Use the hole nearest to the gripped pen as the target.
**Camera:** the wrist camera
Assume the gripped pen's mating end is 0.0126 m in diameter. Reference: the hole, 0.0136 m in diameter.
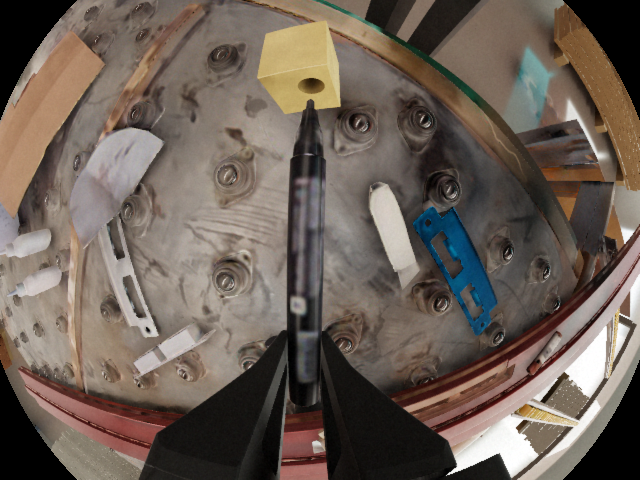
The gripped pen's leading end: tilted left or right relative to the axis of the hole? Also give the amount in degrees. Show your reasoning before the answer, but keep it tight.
Leading end at x=310, y=99
50 mm back along its center line: x=306, y=206
If it were straight, that would be at x=308, y=205
The difference has a component of 2.3 px left
At about 2.51 px/mm, that's 2.3 / 2.51 = 0.9 mm
Its back end leans asin(0.9 / 50) = 1° that way, so its leading end points right
=> 1 degree right

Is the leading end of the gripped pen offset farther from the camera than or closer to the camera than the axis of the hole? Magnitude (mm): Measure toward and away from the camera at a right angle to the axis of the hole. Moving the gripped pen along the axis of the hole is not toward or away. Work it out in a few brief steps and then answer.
Leading end at x=310, y=99, hole at x=311, y=86
Gap along the axis ≈ 14.2 mm
Pushed straight in, it lands at x=311, y=77
Its miss has a component of 8.9 px closer to the camera
Scale that way ≈ 1.22 px/mm
Offset = 8.9 / 1.22 = 7.3 mm
=> 7.3 mm closer

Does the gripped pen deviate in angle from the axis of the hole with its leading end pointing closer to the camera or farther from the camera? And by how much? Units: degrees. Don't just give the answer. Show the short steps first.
If it were straight, the gripped pen would be seen about 54° from end-on
It's seen about 57° from end-on
Its back end leans 57 - 54 = 3° farther from the camera, so its leading end points closer to the camera
=> 3 degrees closer

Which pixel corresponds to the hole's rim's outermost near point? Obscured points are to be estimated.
x=311, y=77

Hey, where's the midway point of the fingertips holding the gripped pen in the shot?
x=304, y=340

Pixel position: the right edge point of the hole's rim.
x=324, y=86

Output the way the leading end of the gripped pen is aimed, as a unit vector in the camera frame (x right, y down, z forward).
[0.02, -1.00, -0.02]
